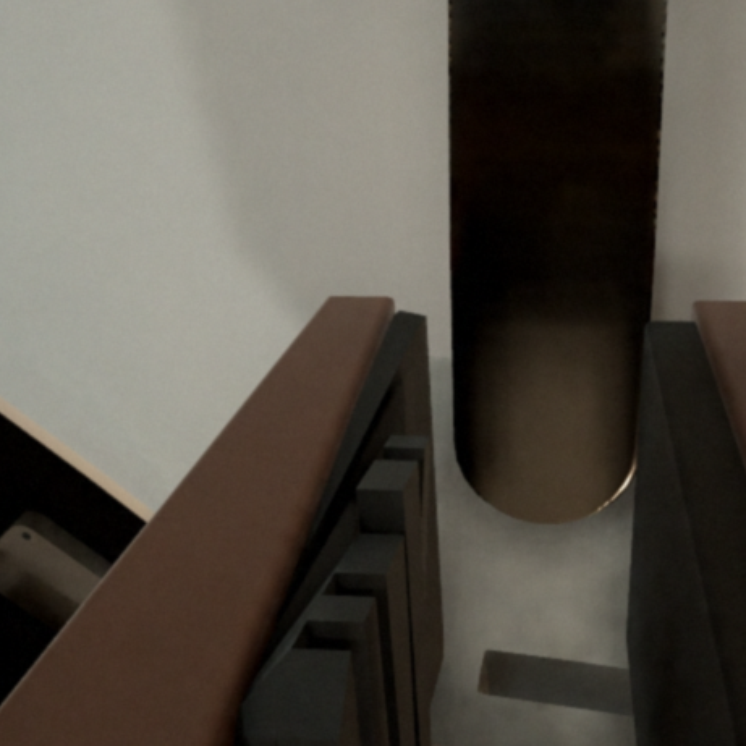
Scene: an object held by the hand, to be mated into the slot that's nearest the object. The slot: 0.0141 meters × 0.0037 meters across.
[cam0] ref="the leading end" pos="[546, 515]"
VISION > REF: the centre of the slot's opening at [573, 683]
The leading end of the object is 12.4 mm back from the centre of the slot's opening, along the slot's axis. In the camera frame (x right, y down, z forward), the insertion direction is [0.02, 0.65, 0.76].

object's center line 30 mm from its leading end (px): [556, 67]
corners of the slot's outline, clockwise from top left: [484, 648], [670, 674], [667, 721], [475, 693]
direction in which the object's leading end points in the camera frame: [0.00, 0.90, 0.43]
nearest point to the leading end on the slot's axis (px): [577, 602]
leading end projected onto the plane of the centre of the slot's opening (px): [546, 602]
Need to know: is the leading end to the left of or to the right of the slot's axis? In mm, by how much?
left, 2 mm
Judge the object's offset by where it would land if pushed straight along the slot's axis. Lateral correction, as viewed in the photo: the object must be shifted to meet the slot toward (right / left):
Right
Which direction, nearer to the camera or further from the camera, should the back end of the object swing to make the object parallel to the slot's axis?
nearer
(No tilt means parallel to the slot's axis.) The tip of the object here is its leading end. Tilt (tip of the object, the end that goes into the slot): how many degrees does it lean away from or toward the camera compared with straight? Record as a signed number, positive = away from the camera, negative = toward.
-24°
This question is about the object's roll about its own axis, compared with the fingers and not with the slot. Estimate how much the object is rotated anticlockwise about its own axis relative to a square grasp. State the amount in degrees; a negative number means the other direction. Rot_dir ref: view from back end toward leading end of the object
-1
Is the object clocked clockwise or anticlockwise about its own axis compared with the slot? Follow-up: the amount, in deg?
anticlockwise, 6°
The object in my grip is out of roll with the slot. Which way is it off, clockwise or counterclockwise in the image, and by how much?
Counterclockwise, by 6°.
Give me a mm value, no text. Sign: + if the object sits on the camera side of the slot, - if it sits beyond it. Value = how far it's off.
-7
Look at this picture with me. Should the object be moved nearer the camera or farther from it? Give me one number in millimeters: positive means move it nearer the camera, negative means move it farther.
+7 mm
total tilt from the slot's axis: 24°
